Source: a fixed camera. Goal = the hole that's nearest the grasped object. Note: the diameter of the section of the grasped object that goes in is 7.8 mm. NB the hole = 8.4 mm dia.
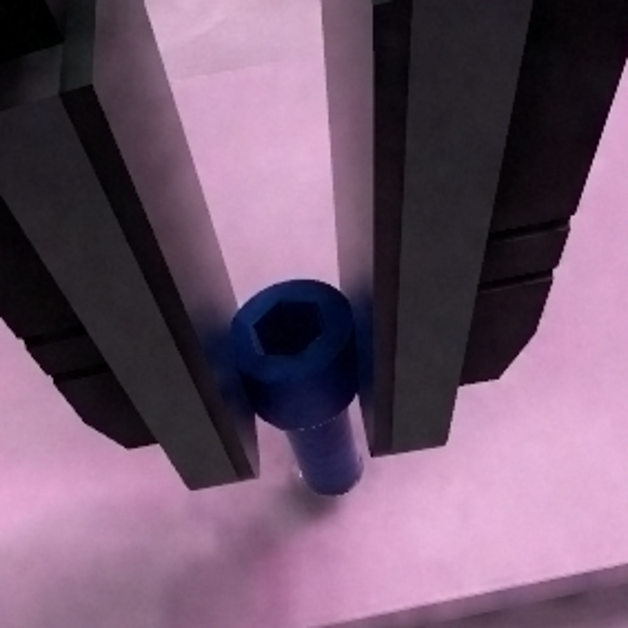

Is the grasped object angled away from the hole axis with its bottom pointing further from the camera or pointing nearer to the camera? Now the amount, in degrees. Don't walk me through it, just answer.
1° nearer
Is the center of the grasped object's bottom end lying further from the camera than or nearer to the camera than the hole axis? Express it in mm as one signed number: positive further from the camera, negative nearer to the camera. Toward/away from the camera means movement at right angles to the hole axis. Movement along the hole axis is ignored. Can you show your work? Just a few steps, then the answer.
Bottom at (331, 470), hole at (331, 467)
Gap along the axis ≈ 2.3 mm
Pushed straight in, it lands at (330, 478)
Its miss has a component of 11.4 px nearer to the camera
Scale that way ≈ 6.6 px/mm
Offset = 11.4 / 6.6 = 1.7 mm
Final answer: -1.7
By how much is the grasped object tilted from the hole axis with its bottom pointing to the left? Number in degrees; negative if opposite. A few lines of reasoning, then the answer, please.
Bottom at (331, 470)
20 mm back along its center line: (301, 374)
If it were straight, that would be at (345, 380)
The difference has a component of 44.6 px to the left
At about 9.84 px/mm, that's 44.6 / 9.84 = 4.5 mm
Its rear end leans asin(4.5 / 20) = 13° that way, so its bottom points to the right
Final answer: -13
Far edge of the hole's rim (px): (335, 440)
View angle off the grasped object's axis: 31°
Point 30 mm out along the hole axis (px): (354, 313)
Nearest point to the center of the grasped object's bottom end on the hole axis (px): (332, 459)
